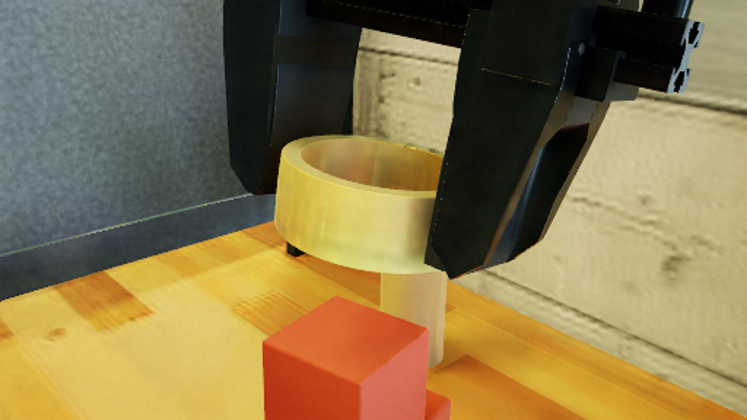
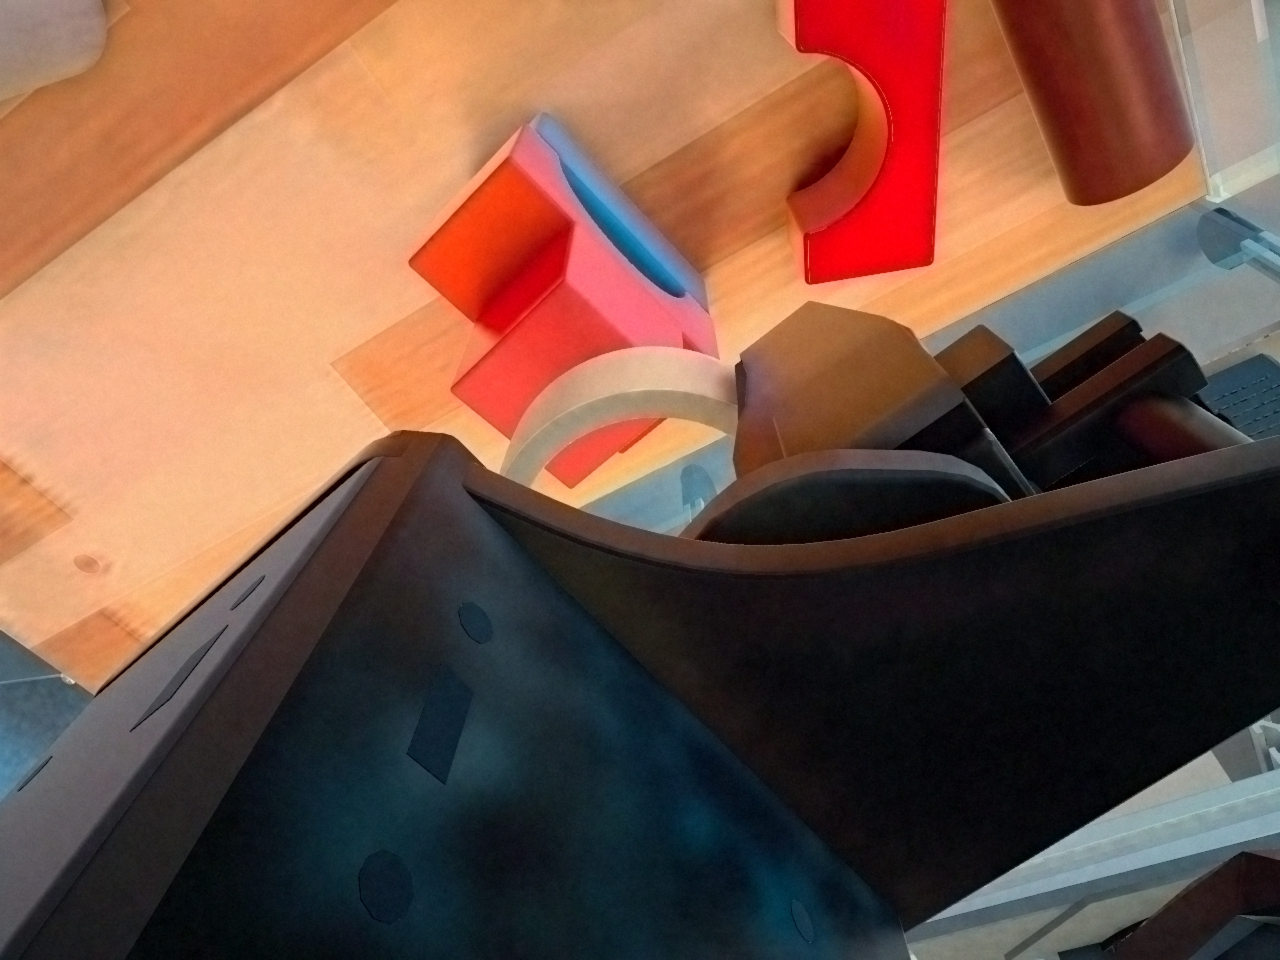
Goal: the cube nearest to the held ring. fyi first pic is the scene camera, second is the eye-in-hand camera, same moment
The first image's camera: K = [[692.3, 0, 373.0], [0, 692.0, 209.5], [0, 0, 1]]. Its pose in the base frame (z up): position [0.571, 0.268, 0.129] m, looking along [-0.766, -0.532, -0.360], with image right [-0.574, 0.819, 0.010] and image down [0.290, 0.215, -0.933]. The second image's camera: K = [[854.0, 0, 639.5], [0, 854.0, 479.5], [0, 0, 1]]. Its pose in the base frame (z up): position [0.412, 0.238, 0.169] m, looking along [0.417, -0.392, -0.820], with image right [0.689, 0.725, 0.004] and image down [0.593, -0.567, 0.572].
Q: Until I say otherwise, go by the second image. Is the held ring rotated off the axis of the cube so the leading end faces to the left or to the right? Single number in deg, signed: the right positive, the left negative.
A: 0
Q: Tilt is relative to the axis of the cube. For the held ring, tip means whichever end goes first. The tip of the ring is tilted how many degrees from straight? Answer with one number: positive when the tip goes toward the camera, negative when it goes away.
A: -8°
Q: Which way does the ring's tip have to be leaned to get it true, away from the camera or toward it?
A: Toward
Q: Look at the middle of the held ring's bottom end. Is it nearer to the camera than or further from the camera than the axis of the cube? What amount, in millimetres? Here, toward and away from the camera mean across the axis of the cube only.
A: nearer, 4 mm
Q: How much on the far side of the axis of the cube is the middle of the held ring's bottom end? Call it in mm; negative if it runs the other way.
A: -4
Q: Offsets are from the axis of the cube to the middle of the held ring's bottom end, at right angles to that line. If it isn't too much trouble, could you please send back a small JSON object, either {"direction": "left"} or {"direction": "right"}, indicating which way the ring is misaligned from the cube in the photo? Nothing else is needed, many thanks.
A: {"direction": "right"}
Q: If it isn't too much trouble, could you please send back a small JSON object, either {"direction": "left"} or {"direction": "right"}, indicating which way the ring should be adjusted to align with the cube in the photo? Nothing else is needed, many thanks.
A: {"direction": "left"}
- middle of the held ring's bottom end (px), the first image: [373, 231]
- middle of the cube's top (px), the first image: [347, 333]
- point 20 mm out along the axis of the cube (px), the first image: [346, 257]
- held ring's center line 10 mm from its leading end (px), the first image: [380, 185]
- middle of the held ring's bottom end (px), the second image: [652, 487]
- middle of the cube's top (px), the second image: [567, 394]
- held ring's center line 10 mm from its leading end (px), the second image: [654, 524]
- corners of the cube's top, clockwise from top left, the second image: [445, 391], [564, 278], [689, 396], [570, 493]
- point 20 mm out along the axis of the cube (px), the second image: [559, 458]
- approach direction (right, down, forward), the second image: [0.00, -0.57, 0.82]
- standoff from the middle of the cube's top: 32 mm
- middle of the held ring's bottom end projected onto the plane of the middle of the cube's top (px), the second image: [649, 376]
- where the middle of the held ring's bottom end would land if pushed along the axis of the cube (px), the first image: [372, 364]
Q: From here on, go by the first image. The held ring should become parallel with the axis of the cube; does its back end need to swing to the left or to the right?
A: left
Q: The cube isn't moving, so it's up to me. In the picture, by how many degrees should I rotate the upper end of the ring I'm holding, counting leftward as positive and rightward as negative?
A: 8°
